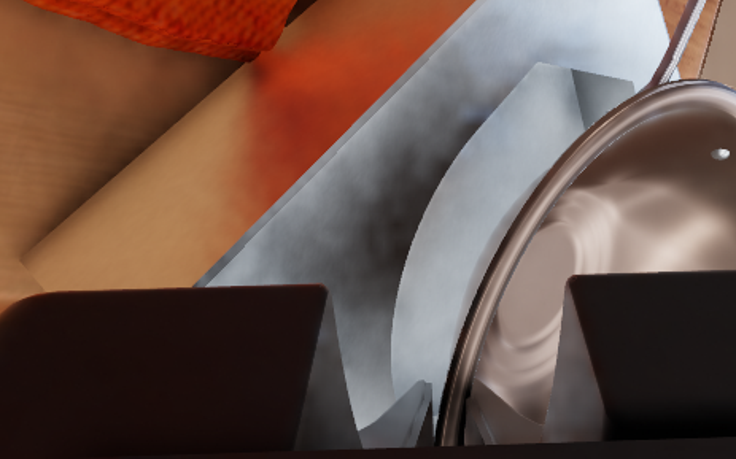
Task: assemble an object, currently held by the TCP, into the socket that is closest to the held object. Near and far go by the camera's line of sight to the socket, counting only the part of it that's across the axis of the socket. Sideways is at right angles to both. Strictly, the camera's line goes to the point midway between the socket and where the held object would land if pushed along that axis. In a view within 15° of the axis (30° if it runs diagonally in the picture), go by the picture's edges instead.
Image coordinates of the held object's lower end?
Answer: (534, 283)
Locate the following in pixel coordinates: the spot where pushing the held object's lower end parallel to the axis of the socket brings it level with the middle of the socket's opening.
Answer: (522, 277)
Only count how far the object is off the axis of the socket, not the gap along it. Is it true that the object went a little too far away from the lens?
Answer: No
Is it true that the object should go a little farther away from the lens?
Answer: Yes
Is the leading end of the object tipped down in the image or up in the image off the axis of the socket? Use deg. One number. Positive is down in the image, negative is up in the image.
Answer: -1
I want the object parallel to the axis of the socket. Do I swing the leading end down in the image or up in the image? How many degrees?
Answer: down, 1 deg
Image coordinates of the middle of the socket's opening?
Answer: (539, 264)
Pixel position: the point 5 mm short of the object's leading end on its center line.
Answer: (552, 293)
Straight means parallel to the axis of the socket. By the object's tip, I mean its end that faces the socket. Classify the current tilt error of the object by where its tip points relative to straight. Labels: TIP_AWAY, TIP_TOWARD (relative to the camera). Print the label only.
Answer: TIP_AWAY
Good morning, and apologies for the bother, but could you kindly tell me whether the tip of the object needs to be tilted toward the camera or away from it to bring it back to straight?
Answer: Toward
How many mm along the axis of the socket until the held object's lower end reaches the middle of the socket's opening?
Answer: 3.4 mm
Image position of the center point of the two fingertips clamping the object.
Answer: (445, 401)
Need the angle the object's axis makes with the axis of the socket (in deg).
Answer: 4 deg
